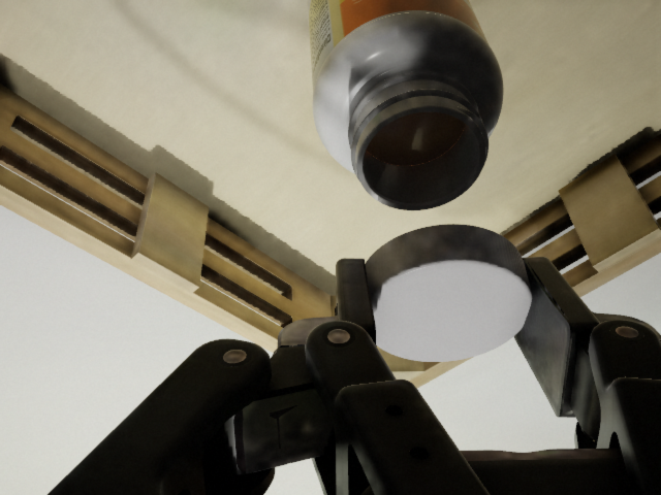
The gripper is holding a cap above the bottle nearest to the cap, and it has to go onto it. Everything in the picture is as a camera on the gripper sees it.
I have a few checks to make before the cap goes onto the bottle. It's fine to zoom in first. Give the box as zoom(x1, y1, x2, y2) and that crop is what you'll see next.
zoom(330, 90, 650, 410)
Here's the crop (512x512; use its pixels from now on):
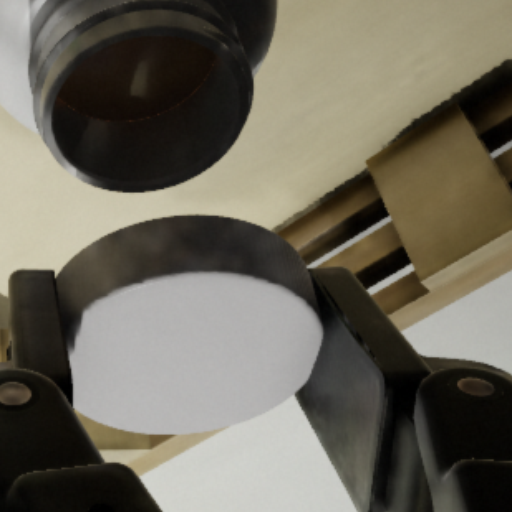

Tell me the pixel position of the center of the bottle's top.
[145, 116]

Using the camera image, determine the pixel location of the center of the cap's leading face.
[176, 305]

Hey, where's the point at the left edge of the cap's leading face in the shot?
[48, 328]

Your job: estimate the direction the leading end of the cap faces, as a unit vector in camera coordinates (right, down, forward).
[-0.02, -0.74, 0.67]

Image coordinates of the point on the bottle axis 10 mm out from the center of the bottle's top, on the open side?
[154, 153]

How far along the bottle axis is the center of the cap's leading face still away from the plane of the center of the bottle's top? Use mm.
33 mm

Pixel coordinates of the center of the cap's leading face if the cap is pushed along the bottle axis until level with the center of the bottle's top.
[145, 169]

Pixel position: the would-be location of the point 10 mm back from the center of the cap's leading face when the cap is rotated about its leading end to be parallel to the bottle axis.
[187, 354]

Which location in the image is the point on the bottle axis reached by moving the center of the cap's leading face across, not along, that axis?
[178, 250]

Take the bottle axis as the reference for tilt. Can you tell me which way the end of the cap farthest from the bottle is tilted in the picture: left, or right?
Left

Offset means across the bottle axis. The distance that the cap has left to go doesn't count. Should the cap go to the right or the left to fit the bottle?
It should go to the right.

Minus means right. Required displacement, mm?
-2 mm

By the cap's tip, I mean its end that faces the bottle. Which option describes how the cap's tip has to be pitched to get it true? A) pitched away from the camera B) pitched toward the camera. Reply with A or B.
A

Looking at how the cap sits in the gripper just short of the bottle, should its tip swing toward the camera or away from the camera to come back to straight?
Its tip should swing 3° away from the camera.

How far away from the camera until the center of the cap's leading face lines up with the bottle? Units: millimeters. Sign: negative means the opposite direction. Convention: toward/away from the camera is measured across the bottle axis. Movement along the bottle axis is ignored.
-12

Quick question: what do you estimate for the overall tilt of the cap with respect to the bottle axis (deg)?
4
